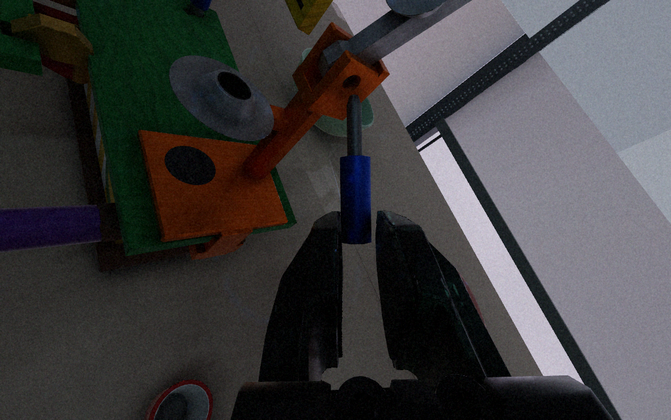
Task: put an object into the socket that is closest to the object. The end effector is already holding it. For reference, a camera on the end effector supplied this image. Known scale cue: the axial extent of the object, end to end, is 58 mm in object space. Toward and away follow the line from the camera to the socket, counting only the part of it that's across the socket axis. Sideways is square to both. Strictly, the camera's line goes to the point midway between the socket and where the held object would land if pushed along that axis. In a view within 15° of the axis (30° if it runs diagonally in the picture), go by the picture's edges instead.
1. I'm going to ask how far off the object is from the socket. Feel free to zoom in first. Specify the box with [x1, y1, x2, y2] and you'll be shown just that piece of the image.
[330, 50, 450, 170]
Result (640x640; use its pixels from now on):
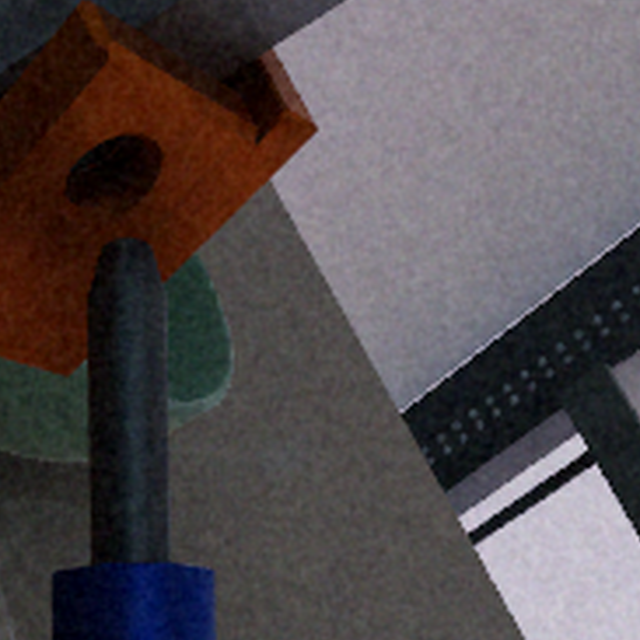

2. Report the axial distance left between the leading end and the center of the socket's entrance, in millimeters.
3 mm

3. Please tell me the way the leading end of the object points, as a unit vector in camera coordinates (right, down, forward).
[-0.02, -1.00, -0.04]

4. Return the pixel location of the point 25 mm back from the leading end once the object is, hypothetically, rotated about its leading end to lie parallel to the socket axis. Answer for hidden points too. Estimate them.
(263, 529)

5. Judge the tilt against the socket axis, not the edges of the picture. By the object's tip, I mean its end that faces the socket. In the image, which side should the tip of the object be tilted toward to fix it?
Left

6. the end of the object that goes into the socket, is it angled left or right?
right

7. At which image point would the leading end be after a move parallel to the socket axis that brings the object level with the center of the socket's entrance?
(110, 213)

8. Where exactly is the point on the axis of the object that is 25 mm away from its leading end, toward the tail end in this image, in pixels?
(130, 583)

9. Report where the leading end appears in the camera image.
(126, 245)

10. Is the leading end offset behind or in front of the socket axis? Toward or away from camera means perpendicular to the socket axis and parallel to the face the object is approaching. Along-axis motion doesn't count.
Behind

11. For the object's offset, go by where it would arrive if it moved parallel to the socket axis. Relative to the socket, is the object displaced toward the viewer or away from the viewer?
Away from the viewer

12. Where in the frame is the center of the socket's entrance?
(110, 179)

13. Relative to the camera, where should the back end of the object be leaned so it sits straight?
Toward the camera

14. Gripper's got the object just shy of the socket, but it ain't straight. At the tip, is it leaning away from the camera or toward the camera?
Toward

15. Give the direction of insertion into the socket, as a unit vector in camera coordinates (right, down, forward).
[-0.37, -0.90, 0.23]
